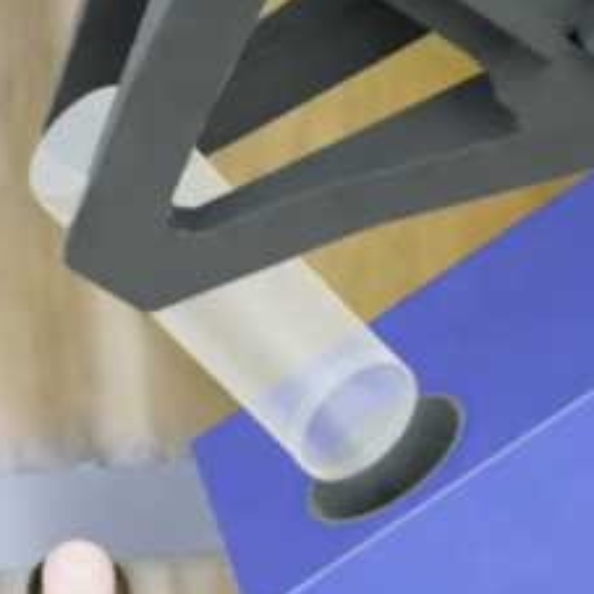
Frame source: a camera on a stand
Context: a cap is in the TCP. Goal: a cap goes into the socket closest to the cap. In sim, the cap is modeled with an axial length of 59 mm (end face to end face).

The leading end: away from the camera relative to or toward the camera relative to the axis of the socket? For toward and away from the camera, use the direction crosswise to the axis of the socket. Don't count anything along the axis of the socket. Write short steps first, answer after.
Leading end at (358, 421), socket at (385, 457)
Gap along the axis ≈ 9.3 mm
Pushed straight in, it lands at (396, 472)
Its miss has a component of 18.2 px toward the camera
Scale that way ≈ 3.17 px/mm
Offset = 18.2 / 3.17 = 5.7 mm
=> Toward
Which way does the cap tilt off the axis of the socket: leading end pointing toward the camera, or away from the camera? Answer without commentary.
Away
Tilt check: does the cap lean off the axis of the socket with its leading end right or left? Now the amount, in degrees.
Right, 7°
